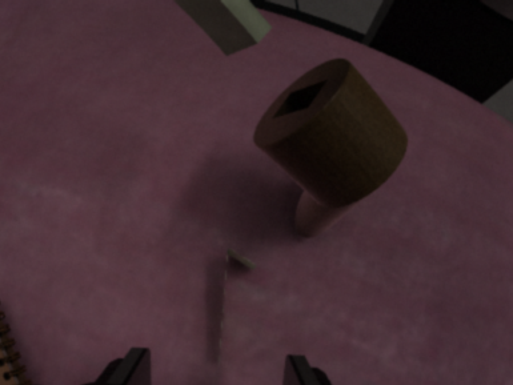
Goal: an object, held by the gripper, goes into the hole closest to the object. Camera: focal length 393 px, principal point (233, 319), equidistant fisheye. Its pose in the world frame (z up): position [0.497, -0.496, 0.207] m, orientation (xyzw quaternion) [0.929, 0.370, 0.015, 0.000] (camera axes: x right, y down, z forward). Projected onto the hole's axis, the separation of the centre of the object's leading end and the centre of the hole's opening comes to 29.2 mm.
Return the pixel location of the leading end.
(248, 41)

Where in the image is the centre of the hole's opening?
(298, 99)

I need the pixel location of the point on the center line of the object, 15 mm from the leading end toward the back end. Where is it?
(220, 12)

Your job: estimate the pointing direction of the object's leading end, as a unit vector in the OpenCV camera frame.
[0.65, 0.42, 0.63]

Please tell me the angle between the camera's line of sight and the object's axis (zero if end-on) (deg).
76.9 deg

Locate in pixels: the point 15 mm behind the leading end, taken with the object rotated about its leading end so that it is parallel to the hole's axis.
(216, 14)

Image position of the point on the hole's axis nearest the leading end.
(242, 47)

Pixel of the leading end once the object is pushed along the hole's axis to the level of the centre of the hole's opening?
(304, 95)

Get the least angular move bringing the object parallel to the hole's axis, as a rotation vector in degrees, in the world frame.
[2, -8, 1]

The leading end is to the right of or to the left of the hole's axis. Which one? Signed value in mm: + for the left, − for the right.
-2.9

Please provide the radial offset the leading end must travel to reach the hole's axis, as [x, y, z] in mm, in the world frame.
[-0.9, -1.9, -2.3]

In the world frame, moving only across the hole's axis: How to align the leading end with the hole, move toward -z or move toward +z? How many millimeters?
-z, 2.3 mm

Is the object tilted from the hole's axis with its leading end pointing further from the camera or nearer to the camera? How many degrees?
Further, 6.6 deg

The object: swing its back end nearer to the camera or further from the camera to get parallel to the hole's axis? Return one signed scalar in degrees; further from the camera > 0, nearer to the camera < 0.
6.6

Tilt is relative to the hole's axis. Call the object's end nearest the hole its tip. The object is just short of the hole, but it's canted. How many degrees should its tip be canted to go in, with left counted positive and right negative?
-5.2°

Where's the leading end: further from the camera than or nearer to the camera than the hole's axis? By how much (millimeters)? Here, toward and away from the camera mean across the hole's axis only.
Nearer, 1.2 mm

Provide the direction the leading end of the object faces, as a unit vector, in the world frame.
[0.78, 0.15, -0.61]
